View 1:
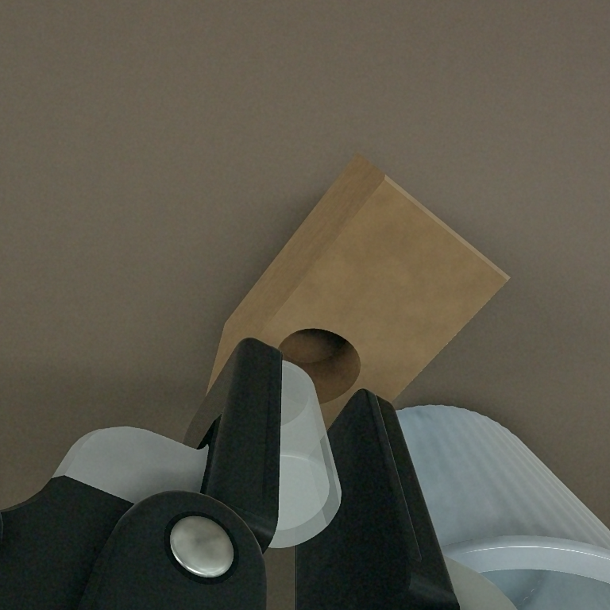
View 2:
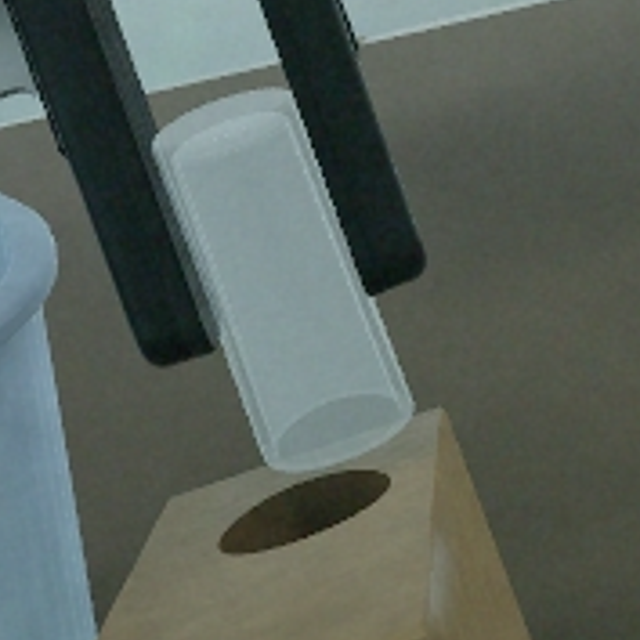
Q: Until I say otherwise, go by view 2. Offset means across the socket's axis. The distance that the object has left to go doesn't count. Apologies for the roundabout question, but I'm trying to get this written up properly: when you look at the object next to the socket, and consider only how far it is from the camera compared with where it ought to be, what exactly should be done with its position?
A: Move it closer to the camera
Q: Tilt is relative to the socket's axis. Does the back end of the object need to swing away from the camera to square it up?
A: Yes
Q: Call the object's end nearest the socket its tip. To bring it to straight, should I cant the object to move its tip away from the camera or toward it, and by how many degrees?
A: Tip toward the camera, 10°
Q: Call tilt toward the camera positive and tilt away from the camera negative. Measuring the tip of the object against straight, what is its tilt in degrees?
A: -10°
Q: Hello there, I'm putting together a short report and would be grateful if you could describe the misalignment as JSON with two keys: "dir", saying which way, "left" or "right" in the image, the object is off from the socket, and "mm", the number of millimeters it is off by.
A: {"dir": "right", "mm": 6}
